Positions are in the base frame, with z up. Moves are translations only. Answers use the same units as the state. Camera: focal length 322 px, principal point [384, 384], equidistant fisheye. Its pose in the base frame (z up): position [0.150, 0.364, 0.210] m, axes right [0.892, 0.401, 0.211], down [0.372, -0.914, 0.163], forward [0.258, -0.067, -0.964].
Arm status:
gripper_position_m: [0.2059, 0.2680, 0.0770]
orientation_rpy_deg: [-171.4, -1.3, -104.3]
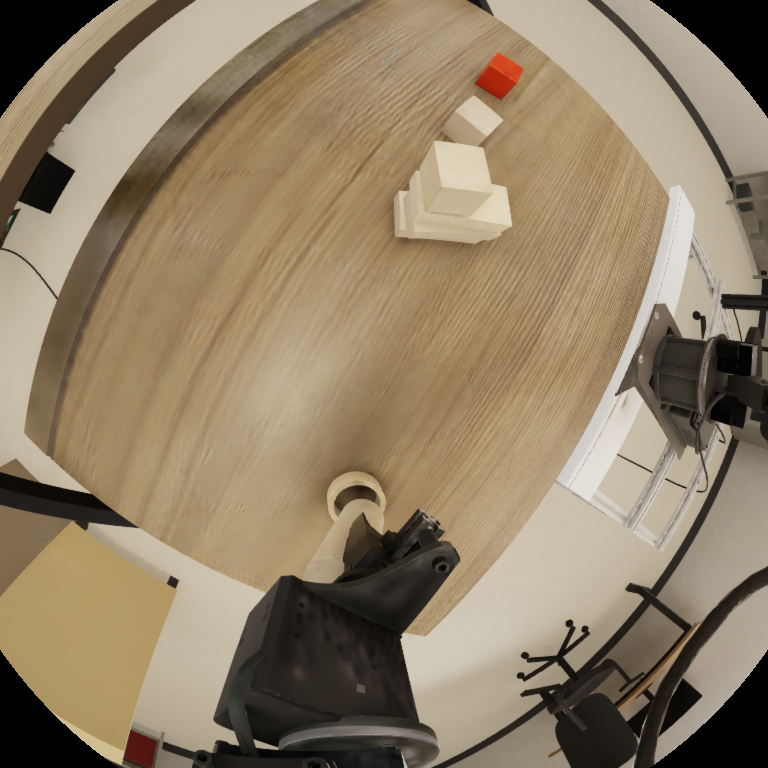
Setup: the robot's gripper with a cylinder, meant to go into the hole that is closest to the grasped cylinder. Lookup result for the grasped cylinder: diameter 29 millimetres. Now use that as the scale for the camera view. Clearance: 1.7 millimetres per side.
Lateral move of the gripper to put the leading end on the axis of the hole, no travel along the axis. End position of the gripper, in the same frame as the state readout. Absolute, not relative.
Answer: [0.2027, 0.2708, 0.0770]

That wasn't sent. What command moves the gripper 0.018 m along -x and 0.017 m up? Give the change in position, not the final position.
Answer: [-0.0180, 0.0000, 0.0170]
